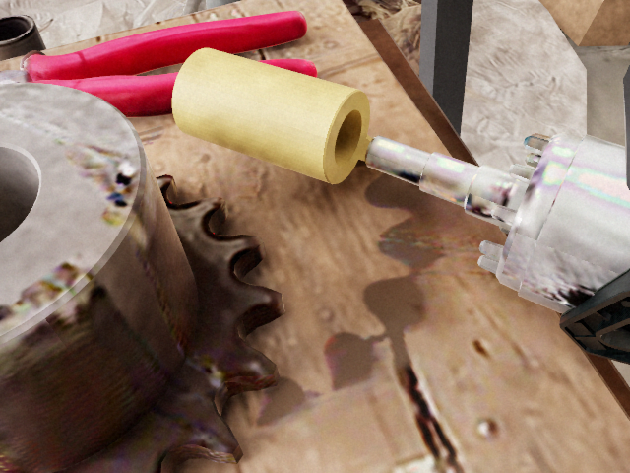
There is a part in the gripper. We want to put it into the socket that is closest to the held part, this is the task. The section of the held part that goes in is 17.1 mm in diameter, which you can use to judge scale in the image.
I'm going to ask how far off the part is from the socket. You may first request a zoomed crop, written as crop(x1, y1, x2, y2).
crop(280, 10, 560, 290)
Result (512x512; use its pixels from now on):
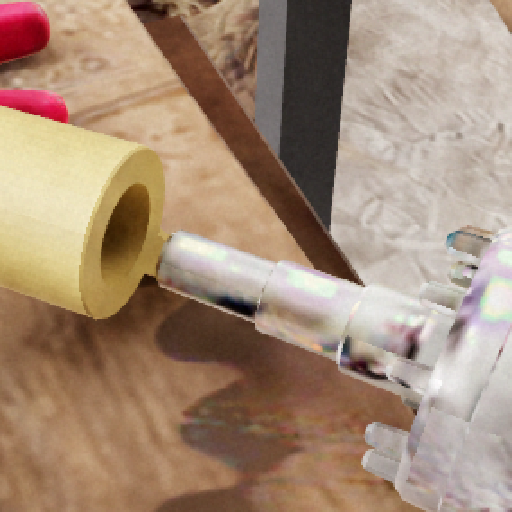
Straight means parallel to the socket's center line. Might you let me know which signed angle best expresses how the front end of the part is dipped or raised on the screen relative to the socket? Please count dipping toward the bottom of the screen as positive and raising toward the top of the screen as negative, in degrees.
-2.6°
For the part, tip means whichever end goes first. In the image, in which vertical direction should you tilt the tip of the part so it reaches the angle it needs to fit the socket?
Down
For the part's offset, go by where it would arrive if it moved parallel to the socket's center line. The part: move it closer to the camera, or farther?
Closer
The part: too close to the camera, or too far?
Too far
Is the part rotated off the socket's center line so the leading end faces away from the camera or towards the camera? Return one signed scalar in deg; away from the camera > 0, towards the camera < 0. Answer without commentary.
-2.6
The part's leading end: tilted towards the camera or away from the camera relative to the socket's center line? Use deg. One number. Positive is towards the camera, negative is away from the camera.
2.6
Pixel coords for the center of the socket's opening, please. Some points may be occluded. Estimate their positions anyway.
(125, 235)
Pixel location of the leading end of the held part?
(167, 256)
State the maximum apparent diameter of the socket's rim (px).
108
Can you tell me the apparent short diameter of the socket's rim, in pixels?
40
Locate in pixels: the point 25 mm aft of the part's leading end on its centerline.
(290, 302)
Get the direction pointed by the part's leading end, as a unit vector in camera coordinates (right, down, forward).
[-0.87, -0.37, 0.33]
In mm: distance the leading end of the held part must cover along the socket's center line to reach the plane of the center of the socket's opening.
6 mm
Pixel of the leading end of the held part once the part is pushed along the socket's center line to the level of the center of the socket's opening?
(140, 248)
